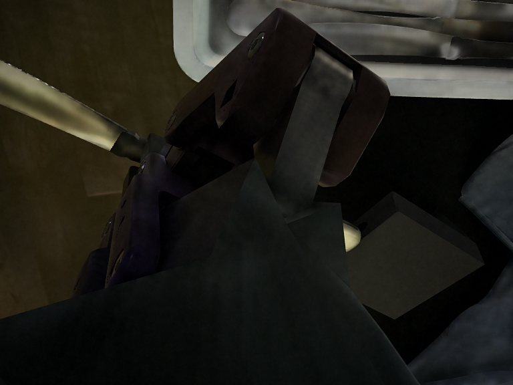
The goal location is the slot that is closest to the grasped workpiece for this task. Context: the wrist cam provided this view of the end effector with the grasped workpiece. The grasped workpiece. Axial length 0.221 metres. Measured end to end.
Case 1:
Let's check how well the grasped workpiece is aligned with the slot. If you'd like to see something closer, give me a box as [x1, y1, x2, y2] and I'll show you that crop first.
[320, 200, 420, 300]
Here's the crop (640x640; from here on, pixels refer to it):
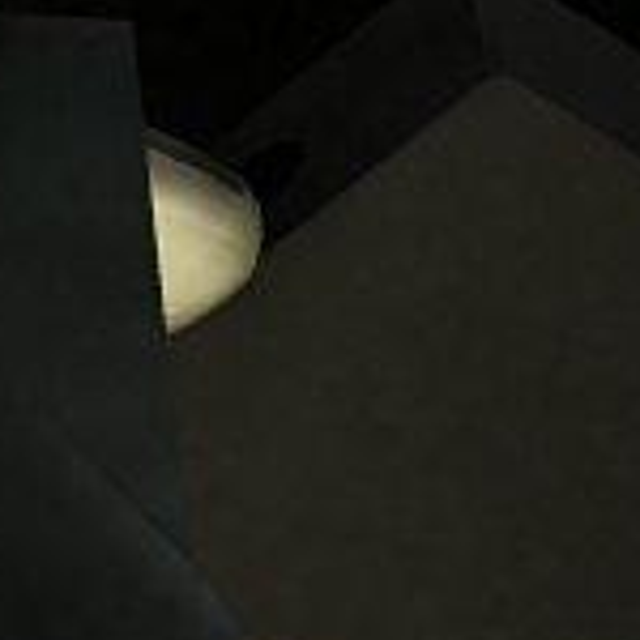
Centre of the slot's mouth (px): (201, 227)
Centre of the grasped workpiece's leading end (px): (221, 293)
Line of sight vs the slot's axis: 56 deg
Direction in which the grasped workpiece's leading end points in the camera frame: [0.81, 0.37, 0.46]
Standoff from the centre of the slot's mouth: 2.8 mm
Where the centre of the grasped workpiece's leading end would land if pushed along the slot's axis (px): (249, 308)
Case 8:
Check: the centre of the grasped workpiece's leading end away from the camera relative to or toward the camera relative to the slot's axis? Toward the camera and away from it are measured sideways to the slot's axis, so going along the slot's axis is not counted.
Toward
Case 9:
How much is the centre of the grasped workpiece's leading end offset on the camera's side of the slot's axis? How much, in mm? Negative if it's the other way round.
10.4
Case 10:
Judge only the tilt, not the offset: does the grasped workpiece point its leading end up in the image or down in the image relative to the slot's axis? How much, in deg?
Up, 3 deg
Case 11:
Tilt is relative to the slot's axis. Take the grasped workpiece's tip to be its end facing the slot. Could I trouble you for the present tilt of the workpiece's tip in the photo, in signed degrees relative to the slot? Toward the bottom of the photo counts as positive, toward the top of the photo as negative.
-3°
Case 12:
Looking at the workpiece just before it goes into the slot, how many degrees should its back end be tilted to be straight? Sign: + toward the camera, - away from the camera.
-6°
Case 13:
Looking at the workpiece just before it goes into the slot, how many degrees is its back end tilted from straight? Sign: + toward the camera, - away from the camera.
+6°
